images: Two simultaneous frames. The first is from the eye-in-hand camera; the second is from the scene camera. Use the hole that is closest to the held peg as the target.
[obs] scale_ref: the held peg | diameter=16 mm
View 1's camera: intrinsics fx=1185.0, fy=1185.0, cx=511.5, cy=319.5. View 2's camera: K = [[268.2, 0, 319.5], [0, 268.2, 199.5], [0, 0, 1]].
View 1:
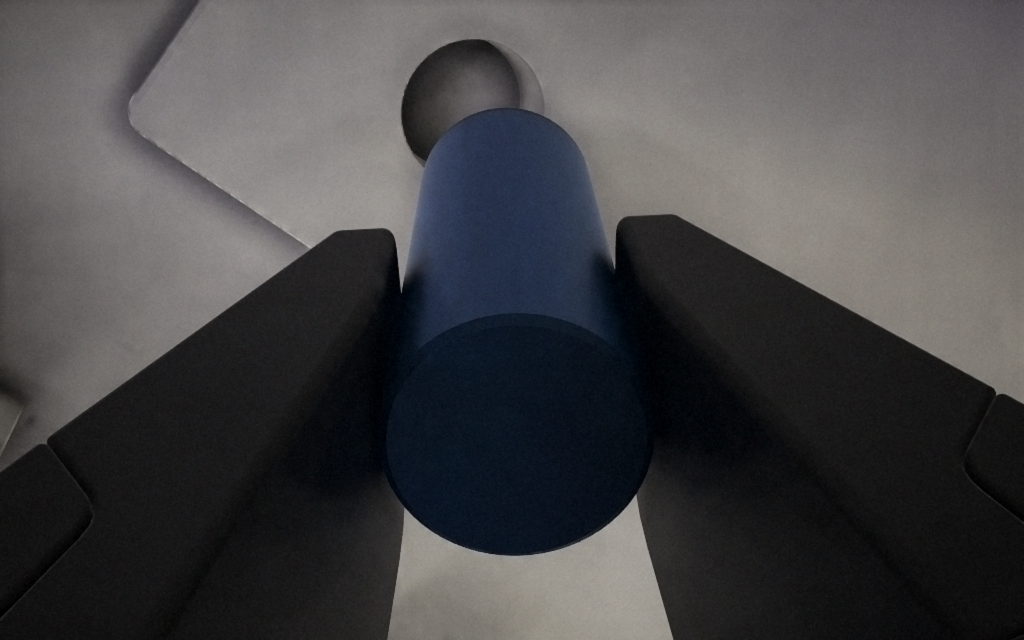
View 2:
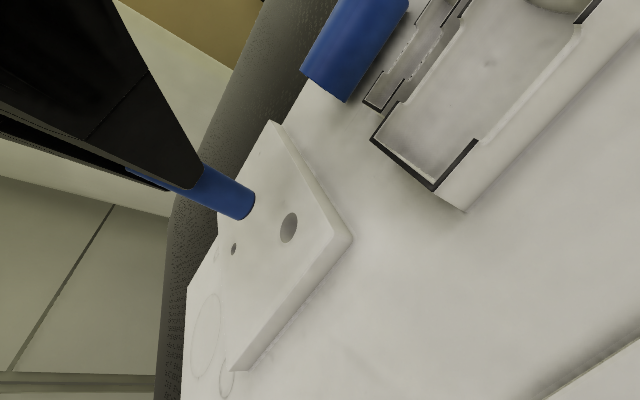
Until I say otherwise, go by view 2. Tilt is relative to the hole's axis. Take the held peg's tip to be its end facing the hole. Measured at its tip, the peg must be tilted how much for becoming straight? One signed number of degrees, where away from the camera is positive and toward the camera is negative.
-10°

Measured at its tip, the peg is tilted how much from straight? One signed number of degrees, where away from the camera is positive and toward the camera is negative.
+10°

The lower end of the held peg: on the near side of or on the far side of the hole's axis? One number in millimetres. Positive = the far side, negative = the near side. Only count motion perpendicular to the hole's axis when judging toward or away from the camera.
-1.5

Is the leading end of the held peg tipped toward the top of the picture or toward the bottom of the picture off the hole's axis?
down

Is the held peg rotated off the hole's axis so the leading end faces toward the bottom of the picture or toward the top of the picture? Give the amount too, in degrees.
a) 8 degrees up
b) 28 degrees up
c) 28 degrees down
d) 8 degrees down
d
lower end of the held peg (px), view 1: (505, 189)
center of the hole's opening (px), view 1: (474, 113)
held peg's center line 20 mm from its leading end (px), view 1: (509, 265)
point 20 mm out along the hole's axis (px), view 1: (510, 137)
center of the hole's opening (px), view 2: (288, 227)
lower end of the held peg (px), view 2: (244, 205)
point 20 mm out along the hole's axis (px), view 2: (254, 217)
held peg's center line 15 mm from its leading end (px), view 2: (217, 191)
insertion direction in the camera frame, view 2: [0.77, 0.31, 0.56]
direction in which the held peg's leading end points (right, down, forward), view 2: [0.61, 0.42, 0.67]
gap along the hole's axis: 27.2 mm
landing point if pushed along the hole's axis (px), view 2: (291, 220)
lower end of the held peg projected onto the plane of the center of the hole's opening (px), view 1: (457, 147)
